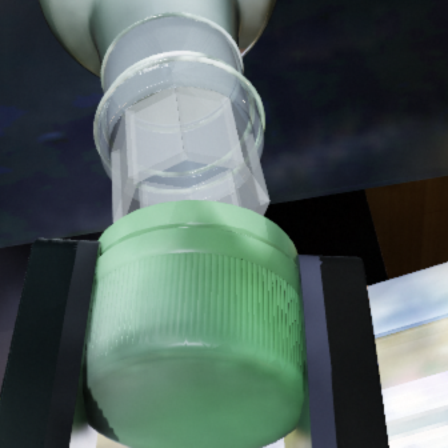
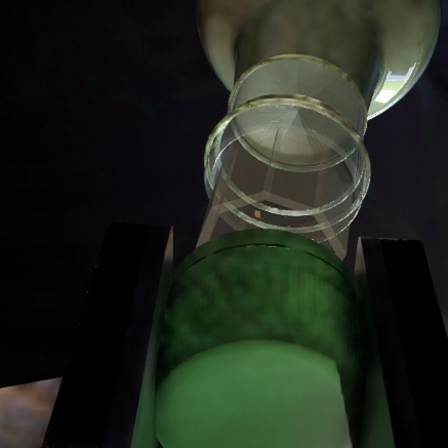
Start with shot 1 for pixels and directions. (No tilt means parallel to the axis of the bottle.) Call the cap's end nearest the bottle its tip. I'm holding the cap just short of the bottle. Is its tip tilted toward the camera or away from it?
Toward the camera.
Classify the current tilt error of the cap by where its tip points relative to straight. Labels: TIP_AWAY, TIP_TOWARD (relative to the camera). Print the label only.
TIP_TOWARD
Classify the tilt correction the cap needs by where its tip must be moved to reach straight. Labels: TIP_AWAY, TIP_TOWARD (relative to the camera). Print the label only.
TIP_AWAY
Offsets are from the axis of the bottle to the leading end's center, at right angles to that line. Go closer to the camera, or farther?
Farther.
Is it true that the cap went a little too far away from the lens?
No
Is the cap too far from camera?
No
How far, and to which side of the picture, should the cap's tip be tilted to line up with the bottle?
8° to the left
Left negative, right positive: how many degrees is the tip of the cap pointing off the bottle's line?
8°
